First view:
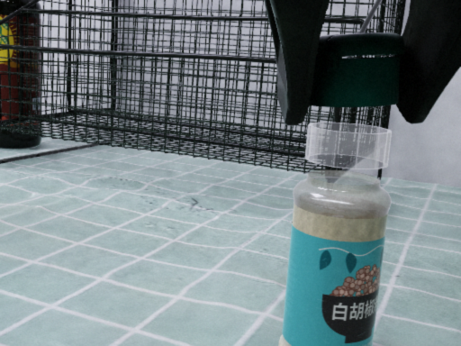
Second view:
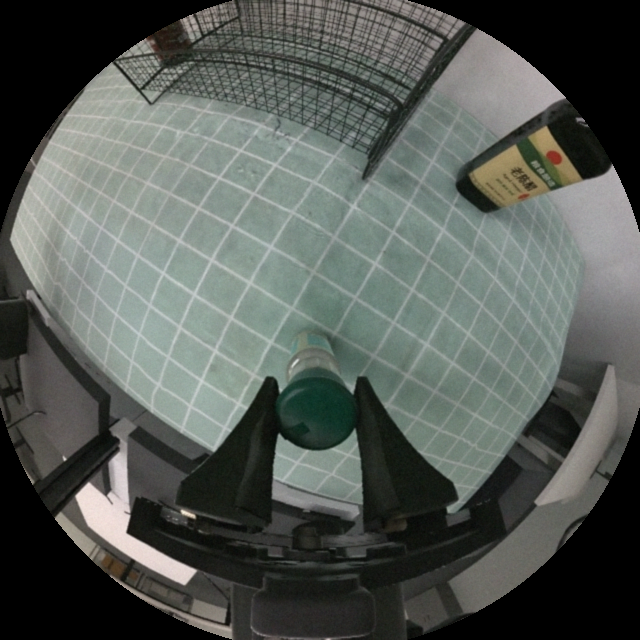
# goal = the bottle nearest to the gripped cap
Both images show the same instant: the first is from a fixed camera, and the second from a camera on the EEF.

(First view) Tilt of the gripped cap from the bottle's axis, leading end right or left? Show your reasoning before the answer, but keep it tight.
Leading end at [351, 103]
20 mm back along its center line: [352, 48]
If it were straight, that would be at [357, 48]
The difference has a component of 5.1 px left
At about 2.79 px/mm, that's 5.1 / 2.79 = 1.8 mm
Its tail end leans asin(1.8 / 20) = 5° that way, so its leading end points right
=> Right
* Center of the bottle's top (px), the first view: [349, 127]
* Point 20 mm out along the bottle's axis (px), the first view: [354, 73]
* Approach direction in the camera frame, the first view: [-0.06, 0.98, 0.20]
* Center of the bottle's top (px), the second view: [315, 390]
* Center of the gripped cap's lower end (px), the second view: [316, 397]
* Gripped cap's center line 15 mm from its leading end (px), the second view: [315, 411]
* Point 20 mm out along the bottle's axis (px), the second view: [317, 407]
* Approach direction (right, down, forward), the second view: [-0.06, -0.12, 0.99]
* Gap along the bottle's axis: 8.9 mm
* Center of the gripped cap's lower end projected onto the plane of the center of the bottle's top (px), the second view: [315, 390]
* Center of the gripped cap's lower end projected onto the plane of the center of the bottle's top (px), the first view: [349, 127]
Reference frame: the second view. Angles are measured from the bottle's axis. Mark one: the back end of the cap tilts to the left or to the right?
left
